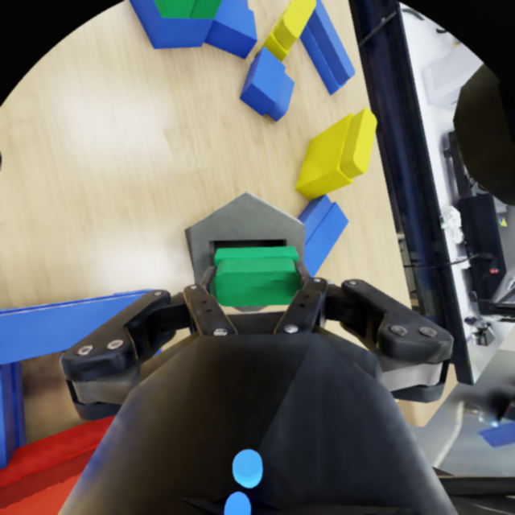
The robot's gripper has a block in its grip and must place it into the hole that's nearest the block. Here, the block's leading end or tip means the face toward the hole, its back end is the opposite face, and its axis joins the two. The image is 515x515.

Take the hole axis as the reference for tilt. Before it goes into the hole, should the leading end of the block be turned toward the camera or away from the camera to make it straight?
away

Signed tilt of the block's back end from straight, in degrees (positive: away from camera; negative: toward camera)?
+7°

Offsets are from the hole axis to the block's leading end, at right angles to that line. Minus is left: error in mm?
7.0 mm

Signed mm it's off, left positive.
-7.0 mm

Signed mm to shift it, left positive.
7.0 mm

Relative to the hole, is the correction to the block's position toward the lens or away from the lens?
Toward the lens
